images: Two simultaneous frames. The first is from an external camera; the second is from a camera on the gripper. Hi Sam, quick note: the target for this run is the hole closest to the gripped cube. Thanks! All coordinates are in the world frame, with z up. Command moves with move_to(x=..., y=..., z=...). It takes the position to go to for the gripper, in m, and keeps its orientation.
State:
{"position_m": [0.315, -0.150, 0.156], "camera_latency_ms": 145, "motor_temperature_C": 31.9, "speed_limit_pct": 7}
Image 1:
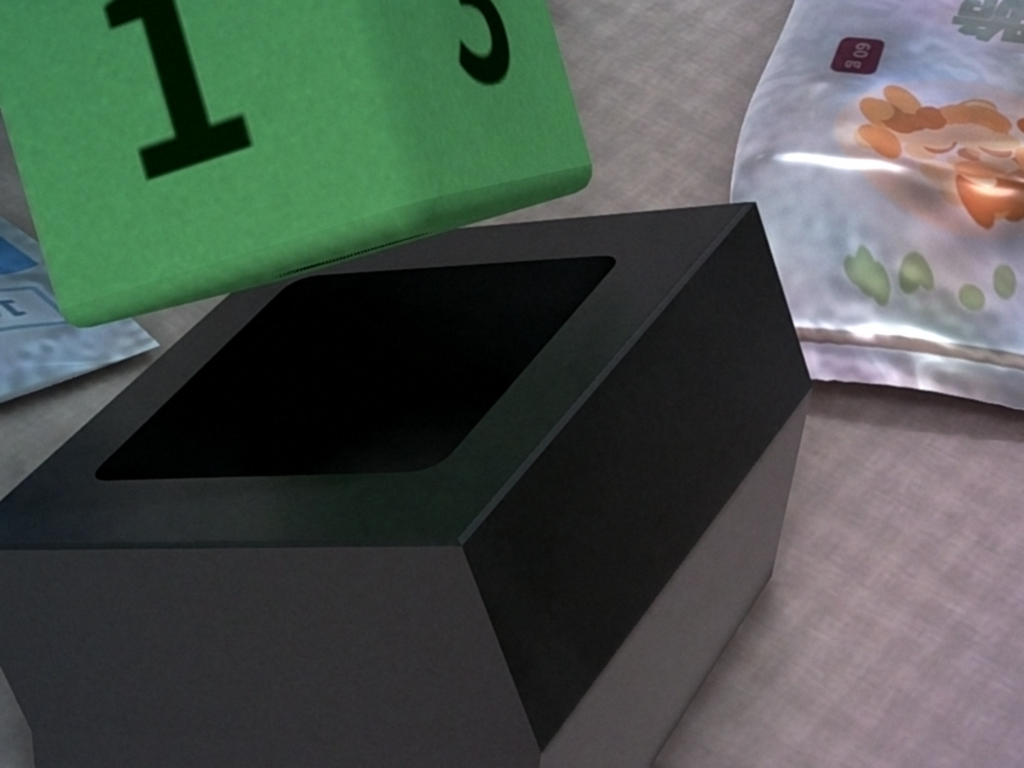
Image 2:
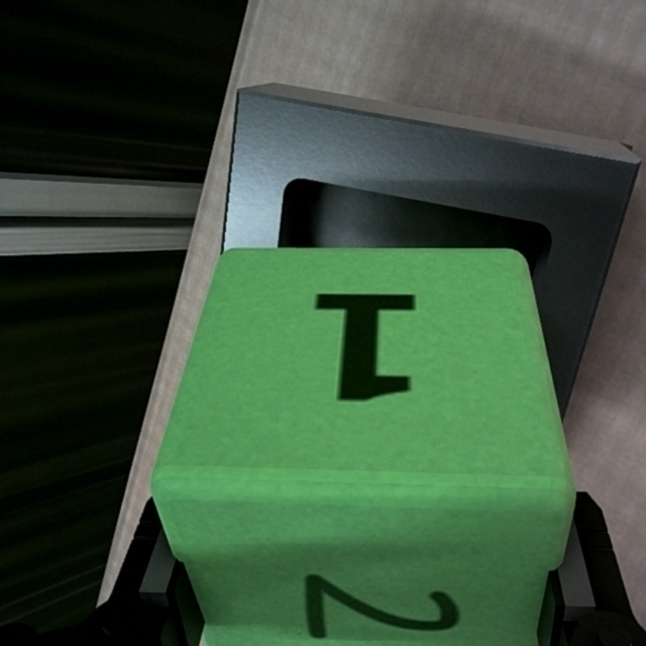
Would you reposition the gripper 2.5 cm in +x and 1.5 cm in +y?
move_to(x=0.340, y=-0.135, z=0.156)
